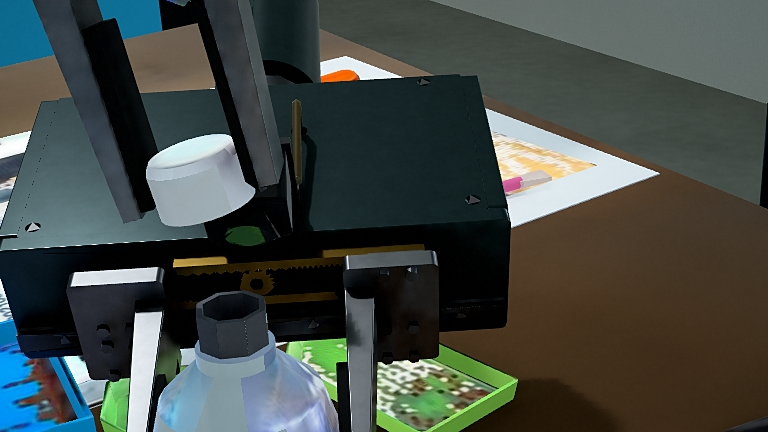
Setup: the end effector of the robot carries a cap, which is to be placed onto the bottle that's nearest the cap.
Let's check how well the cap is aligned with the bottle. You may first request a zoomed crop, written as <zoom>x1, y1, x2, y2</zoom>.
<zoom>100, 80, 420, 400</zoom>
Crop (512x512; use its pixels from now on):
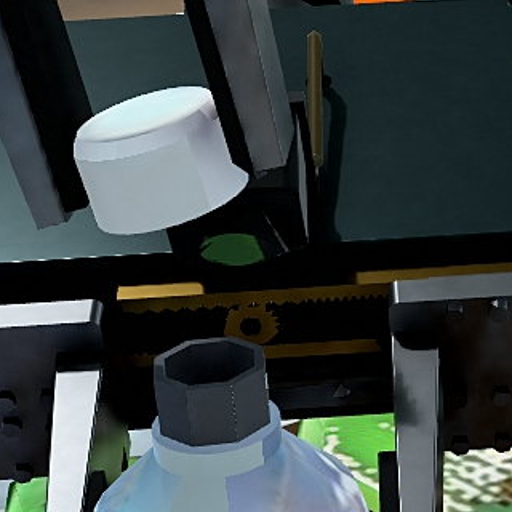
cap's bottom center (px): [173, 198]
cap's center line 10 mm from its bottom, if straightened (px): [165, 131]
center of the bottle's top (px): [208, 362]
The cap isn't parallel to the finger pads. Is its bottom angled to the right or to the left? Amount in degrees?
0°
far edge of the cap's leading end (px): [171, 174]
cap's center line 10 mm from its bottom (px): [150, 133]
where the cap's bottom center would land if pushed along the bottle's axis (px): [193, 368]
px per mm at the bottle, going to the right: 6.9
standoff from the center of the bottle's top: 26.7 mm
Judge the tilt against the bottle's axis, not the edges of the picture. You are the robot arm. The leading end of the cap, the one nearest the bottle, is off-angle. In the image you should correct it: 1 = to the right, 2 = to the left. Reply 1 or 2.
2
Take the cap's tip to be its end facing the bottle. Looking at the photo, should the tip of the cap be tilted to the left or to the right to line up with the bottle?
To the left.
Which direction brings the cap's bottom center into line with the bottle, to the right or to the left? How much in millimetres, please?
2.2 mm right
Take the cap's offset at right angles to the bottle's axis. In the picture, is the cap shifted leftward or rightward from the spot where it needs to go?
It's shifted leftward.
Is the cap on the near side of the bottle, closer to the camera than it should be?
Yes
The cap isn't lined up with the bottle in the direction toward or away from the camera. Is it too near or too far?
Too near
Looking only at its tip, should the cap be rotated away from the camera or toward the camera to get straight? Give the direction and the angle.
Away from the camera, 3°
